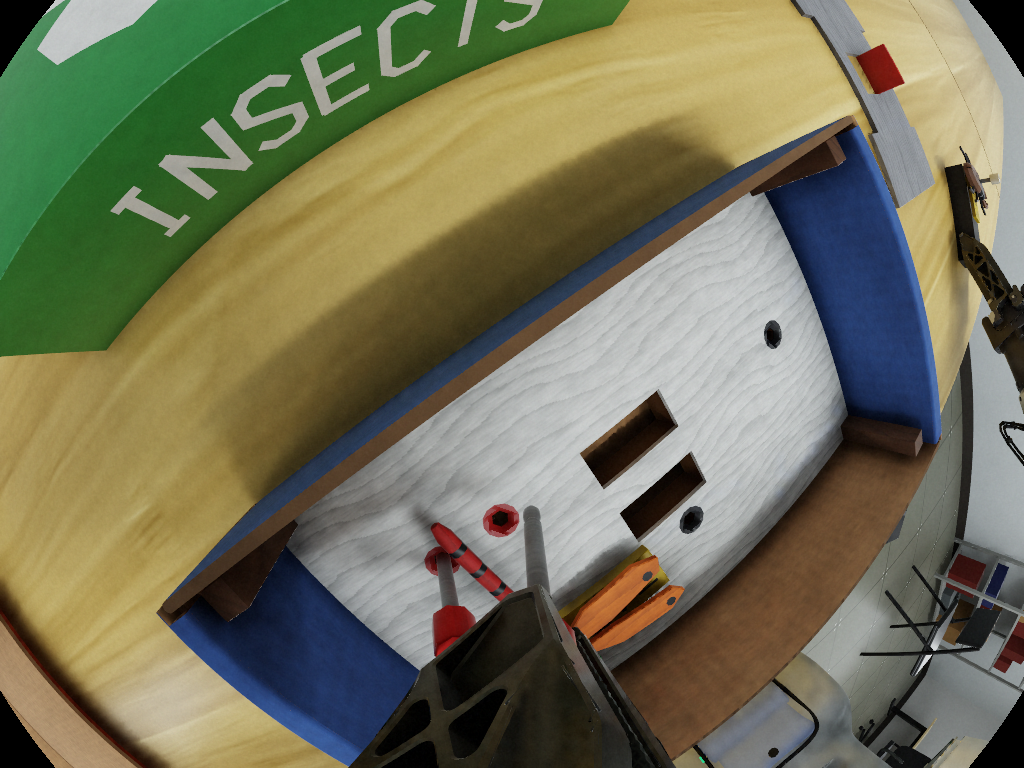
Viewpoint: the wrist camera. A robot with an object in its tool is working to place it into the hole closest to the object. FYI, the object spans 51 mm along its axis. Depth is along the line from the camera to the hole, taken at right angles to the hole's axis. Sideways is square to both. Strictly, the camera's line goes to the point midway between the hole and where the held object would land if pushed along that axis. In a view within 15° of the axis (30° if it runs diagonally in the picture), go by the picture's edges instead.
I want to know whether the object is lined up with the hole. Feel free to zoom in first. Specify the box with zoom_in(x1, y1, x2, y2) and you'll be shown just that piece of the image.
zoom_in(460, 410, 630, 580)
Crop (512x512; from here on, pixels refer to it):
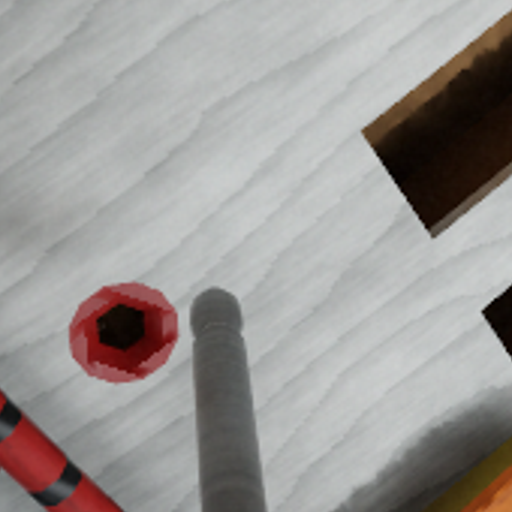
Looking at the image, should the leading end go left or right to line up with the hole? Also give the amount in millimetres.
Left, 8.2 mm
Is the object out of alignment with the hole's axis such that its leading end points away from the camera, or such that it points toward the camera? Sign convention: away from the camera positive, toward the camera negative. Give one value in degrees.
-1
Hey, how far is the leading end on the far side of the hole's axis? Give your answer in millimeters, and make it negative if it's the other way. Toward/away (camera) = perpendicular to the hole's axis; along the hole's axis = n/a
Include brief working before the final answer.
Leading end at [213, 294], hole at [124, 333]
Gap along the axis ≈ 13.2 mm
Pushed straight in, it lands at [174, 238]
Its miss has a component of 58.3 px toward the camera
Scale that way ≈ 10.04 px/mm
Offset = 58.3 / 10.04 = 5.8 mm
=> -5.8
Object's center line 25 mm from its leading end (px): [232, 495]
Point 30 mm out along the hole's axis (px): [210, 506]
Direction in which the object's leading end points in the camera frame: [-0.01, -0.23, 0.97]
